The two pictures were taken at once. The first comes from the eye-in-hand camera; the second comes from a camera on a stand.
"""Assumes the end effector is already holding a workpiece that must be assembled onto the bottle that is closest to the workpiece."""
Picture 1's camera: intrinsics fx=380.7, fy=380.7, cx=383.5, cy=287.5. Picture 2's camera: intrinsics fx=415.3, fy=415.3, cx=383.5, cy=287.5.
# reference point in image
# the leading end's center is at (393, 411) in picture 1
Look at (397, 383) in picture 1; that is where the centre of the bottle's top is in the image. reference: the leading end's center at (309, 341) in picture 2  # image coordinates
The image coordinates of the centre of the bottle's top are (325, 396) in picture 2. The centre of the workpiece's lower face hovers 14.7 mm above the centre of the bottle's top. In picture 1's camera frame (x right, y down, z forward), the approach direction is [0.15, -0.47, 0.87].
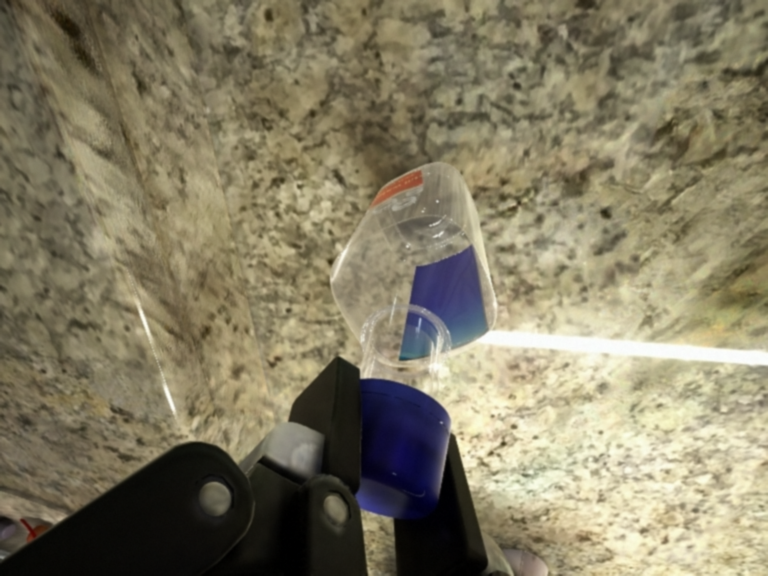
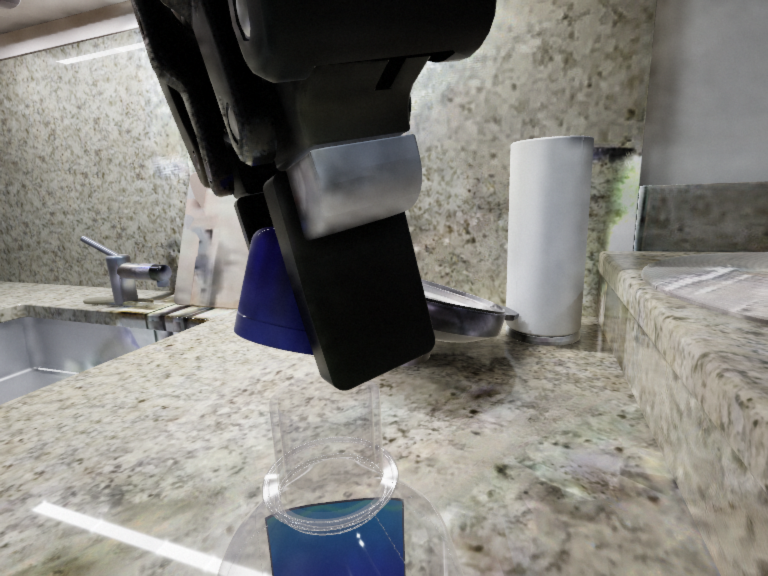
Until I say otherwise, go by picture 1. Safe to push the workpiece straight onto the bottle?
No. Tilt the workpiece's back end 5.3° right and 17.0° toward the camera, pivoting on its leading end. Shift the workpiece 3.8 mm away from the camera. Then slide it straight on.
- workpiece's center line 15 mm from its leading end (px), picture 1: (378, 466)
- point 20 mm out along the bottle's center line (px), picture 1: (388, 436)
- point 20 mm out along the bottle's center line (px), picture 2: (319, 312)
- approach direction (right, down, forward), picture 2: [0.04, 0.97, 0.22]
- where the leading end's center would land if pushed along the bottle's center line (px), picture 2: (314, 403)
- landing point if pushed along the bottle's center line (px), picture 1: (400, 374)
